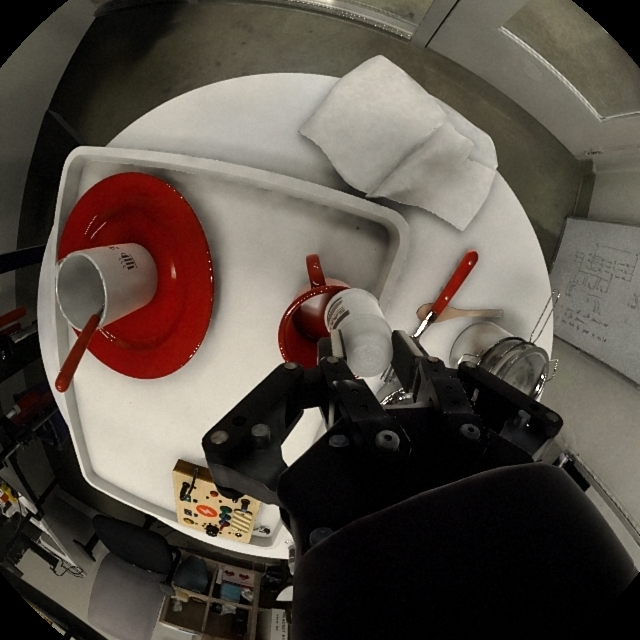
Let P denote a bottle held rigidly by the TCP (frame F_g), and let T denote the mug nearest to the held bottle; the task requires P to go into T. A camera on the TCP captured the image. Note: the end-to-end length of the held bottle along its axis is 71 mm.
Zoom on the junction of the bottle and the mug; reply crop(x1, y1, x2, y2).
crop(250, 210, 480, 440)
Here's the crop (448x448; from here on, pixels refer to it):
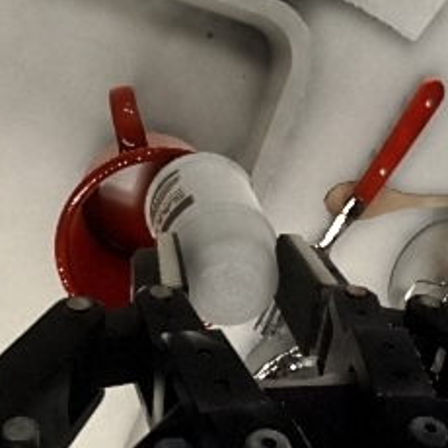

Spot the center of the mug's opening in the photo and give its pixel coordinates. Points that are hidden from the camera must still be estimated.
(160, 253)

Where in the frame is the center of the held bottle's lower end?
(201, 206)

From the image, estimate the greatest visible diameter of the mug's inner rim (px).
186

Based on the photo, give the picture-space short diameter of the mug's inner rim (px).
171

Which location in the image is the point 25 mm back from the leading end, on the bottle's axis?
(210, 230)

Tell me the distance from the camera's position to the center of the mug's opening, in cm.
23.7 cm

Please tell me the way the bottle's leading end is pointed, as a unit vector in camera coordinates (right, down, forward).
[-0.03, -0.35, 0.93]

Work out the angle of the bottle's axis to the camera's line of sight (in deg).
21.6

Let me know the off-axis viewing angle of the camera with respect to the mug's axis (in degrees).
22.3

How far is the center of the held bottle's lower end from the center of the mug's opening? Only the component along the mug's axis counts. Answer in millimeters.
9 mm

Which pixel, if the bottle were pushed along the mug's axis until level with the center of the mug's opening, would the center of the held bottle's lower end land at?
(198, 200)

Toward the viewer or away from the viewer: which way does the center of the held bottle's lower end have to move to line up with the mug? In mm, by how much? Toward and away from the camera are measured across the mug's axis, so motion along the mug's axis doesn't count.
18 mm away

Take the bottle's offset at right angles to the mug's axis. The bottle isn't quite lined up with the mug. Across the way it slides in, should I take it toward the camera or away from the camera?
away

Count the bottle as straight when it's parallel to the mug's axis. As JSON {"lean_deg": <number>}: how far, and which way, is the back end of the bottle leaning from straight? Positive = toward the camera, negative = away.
{"lean_deg": -2.9}

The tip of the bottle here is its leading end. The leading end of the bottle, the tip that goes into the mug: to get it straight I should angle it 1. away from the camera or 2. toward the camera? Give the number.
1
